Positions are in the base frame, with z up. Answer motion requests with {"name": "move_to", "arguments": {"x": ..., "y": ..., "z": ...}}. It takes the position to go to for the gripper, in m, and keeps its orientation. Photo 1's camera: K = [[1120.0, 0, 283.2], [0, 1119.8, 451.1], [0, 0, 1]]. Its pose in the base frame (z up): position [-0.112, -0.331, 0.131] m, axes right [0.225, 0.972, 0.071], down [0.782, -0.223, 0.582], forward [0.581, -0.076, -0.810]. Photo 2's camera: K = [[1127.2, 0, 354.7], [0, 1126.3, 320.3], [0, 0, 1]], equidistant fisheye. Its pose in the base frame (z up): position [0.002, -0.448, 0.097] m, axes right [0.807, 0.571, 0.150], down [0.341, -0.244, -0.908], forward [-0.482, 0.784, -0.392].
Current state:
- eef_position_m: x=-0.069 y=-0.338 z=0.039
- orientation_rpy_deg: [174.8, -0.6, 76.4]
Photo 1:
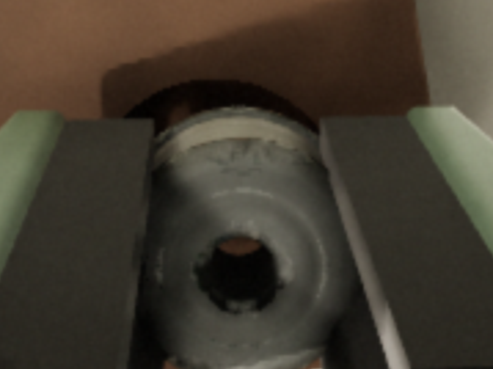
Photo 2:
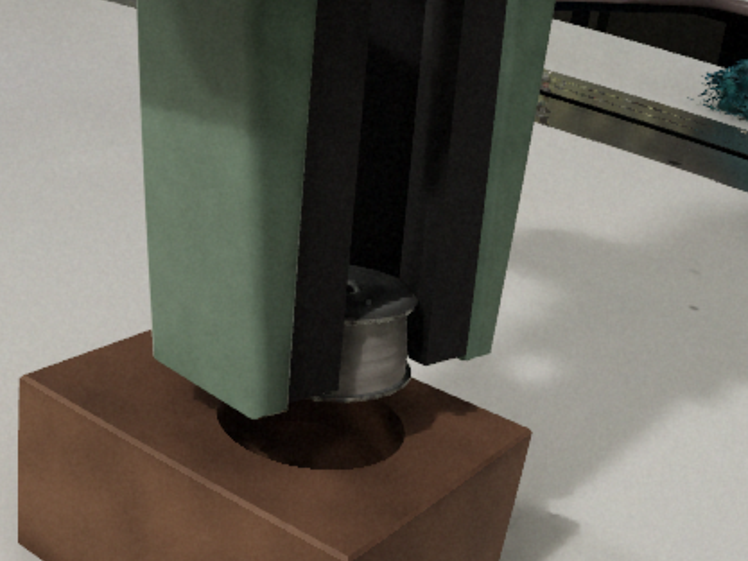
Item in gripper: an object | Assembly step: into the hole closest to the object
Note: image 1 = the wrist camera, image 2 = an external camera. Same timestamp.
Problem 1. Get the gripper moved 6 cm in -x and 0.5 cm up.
{"name": "move_to", "arguments": {"x": -0.129, "y": -0.338, "z": 0.044}}

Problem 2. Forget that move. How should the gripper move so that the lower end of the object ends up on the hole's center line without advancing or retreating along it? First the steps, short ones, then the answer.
Now at x=-0.069 y=-0.338 z=0.039
Move by x=0.000 y=-0.002 z=0.000
x: -0.069 + 0.000 = -0.069
y: -0.338 - 0.002 = -0.340
z: 0.039 + 0.000 = 0.039
Answer: {"name": "move_to", "arguments": {"x": -0.069, "y": -0.340, "z": 0.039}}
